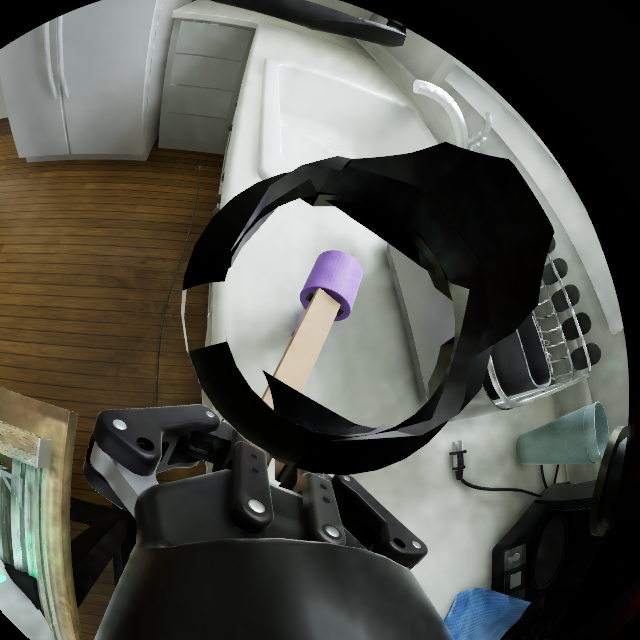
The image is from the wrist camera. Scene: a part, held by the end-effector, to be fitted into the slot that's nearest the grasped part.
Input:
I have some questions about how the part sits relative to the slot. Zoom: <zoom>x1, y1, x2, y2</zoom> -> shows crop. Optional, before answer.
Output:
<zoom>260, 250, 400, 390</zoom>
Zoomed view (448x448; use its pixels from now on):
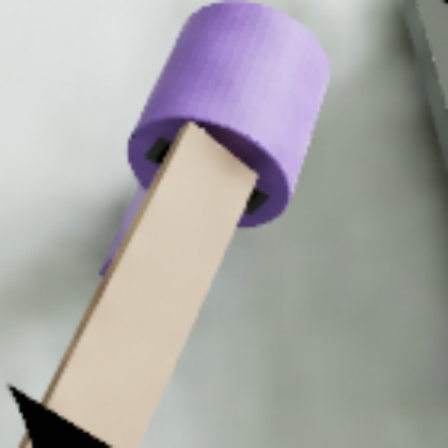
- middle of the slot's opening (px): [206, 176]
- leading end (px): [219, 152]
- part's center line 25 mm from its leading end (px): [181, 232]
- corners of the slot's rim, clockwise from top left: [168, 142], [260, 193], [243, 209], [154, 160]
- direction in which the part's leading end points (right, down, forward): [0.36, -0.77, 0.53]
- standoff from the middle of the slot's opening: 1.9 mm
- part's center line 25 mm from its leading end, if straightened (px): [187, 234]
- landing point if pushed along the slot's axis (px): [221, 146]

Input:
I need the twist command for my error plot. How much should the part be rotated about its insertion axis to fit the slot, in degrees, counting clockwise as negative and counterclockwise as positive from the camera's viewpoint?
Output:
11.7°

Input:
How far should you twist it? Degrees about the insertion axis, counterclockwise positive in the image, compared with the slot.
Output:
+11.7

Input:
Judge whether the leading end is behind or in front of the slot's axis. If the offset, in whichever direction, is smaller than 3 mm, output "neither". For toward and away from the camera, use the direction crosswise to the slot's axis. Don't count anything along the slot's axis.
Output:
in front

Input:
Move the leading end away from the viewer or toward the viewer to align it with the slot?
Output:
away

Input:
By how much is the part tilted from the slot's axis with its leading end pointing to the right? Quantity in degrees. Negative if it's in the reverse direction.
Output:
3.1

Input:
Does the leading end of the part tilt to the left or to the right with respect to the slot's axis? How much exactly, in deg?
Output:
3.1° right
